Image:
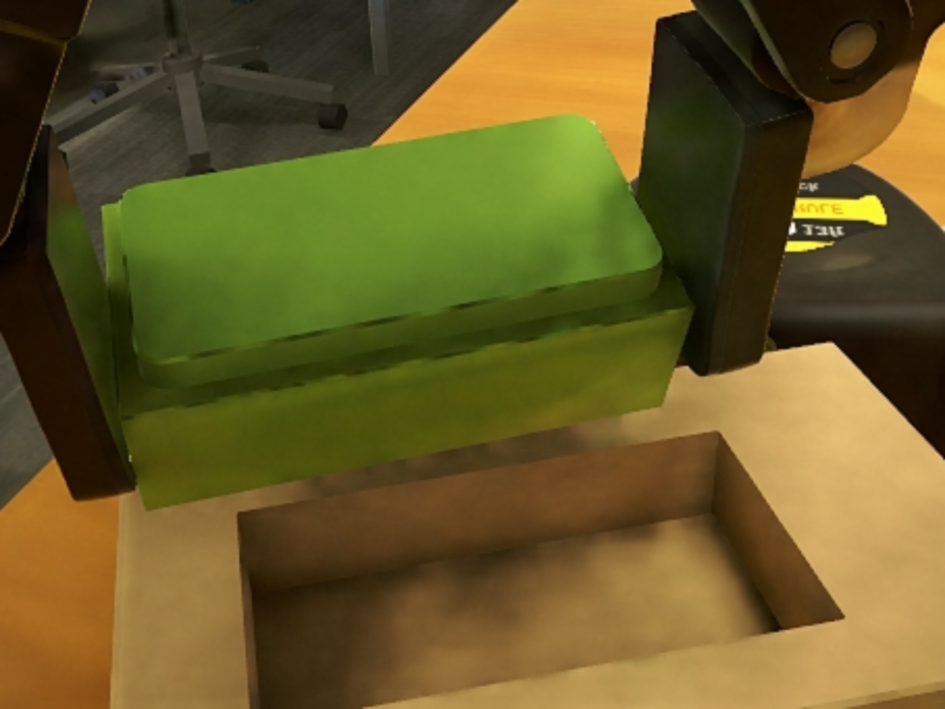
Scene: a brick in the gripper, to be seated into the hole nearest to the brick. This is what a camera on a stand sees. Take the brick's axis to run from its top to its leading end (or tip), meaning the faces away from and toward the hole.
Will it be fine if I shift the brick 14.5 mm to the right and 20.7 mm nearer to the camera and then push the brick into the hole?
No. Swing the brick's top 4° to the left and 19° further from the camera, pivoting on its leading end. Turn it 3° clockwise, as seen from its top. Then make that move, and slide it straight in.
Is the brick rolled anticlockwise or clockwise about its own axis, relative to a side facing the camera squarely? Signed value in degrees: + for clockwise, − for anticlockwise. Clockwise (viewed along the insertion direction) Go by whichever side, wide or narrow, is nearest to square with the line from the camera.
-14
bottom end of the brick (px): [381, 352]
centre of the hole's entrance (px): [514, 560]
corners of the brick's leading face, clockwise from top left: [123, 304], [574, 221], [665, 405], [145, 512]
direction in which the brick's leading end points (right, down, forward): [0.03, 0.68, 0.73]
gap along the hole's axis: 16.2 mm
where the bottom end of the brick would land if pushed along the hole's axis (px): [391, 450]
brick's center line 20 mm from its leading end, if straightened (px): [368, 215]
